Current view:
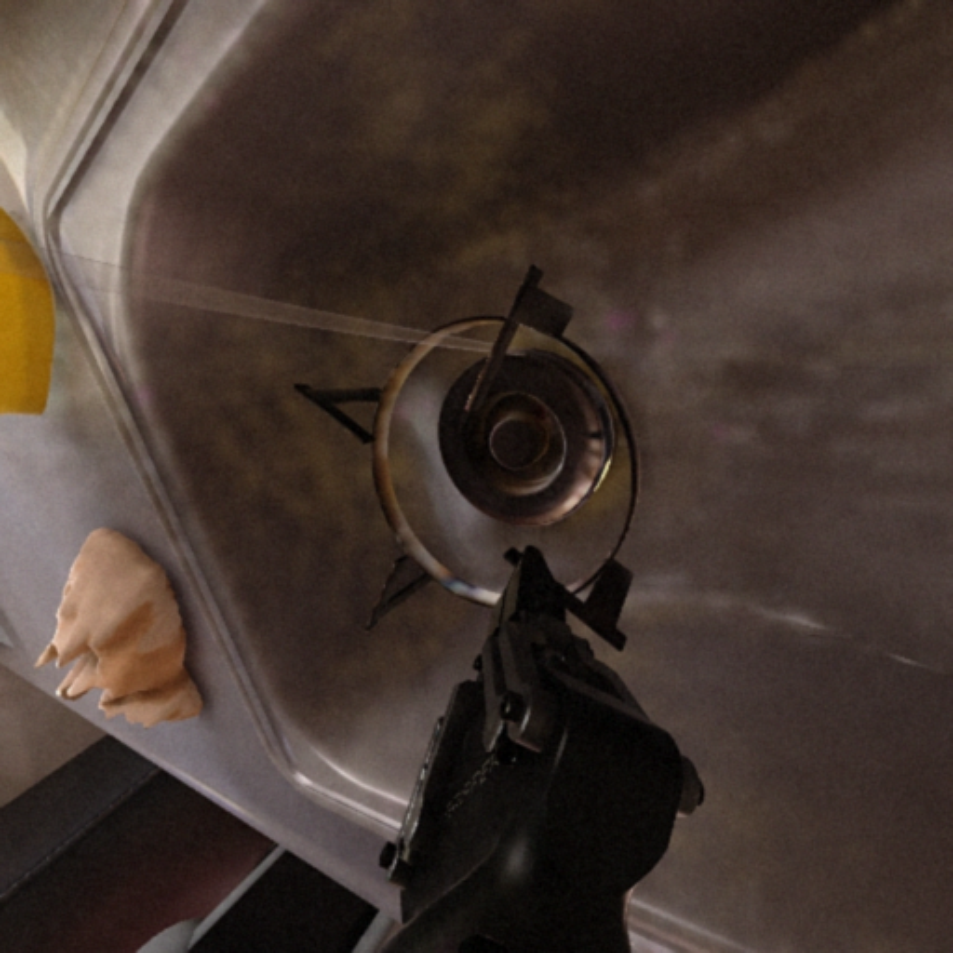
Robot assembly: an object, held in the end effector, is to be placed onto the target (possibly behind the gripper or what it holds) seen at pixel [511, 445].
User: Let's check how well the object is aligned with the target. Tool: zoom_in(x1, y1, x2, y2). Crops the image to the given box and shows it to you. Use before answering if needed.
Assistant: zoom_in(280, 200, 720, 640)
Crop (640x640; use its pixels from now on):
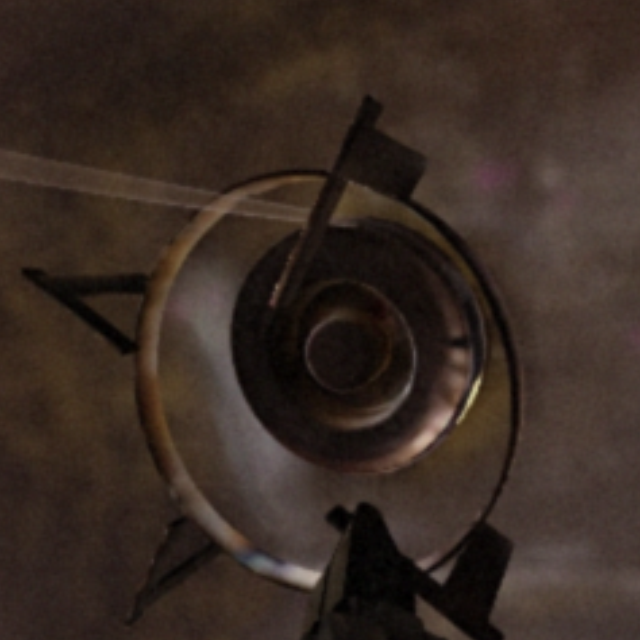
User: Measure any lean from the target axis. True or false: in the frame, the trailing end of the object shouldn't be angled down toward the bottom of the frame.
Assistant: False
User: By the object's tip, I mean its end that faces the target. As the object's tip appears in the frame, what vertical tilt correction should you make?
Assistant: Tip tilted up
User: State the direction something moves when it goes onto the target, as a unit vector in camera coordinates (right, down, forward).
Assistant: [0.46, -0.30, 0.83]
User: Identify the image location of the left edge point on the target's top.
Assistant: (248, 345)
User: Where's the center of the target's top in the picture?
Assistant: (336, 357)
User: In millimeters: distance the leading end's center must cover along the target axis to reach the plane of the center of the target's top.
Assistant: Unclear at this size: probably 39 to 71 mm. A closer look would settle it.
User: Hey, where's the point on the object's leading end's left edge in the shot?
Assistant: (153, 364)
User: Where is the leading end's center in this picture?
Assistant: (305, 391)
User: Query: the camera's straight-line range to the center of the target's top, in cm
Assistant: 30.6 cm
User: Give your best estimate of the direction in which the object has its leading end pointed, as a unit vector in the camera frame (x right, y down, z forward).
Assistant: [0.50, -0.21, 0.84]
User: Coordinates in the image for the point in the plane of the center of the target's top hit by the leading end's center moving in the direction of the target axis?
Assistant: (351, 361)
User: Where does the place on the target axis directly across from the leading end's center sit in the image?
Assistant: (288, 386)
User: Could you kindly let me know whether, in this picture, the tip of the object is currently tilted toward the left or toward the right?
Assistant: The tip is tilted toward the right.
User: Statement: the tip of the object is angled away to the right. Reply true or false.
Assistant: true
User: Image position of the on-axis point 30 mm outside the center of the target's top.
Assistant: (313, 371)
